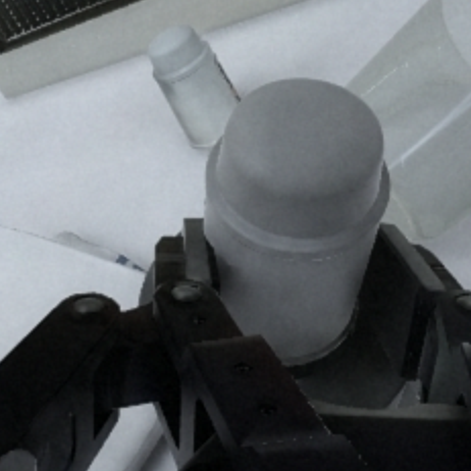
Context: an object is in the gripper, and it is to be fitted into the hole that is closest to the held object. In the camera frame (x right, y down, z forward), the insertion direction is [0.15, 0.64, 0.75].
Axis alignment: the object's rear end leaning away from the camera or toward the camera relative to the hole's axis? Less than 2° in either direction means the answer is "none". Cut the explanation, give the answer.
toward
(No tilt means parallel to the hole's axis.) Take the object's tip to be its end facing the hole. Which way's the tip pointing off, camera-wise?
Away from the camera.
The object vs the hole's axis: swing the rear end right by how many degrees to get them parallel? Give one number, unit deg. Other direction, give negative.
-4
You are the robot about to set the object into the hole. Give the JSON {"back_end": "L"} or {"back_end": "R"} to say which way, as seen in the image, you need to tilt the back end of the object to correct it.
{"back_end": "L"}
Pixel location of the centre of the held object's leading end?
(274, 291)
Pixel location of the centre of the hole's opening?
(272, 305)
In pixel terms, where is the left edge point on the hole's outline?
(193, 300)
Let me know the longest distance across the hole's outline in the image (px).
163 px
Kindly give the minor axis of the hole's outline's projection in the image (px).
138 px
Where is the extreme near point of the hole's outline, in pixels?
(270, 380)
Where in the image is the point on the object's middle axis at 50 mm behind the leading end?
(295, 186)
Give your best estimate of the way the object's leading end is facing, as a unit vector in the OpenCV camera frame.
[0.09, 0.57, 0.82]
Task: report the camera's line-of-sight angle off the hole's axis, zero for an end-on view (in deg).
31°
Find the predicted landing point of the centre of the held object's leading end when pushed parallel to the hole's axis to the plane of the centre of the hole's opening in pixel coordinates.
(274, 302)
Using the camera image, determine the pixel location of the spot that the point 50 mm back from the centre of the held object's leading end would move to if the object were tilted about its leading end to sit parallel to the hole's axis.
(278, 170)
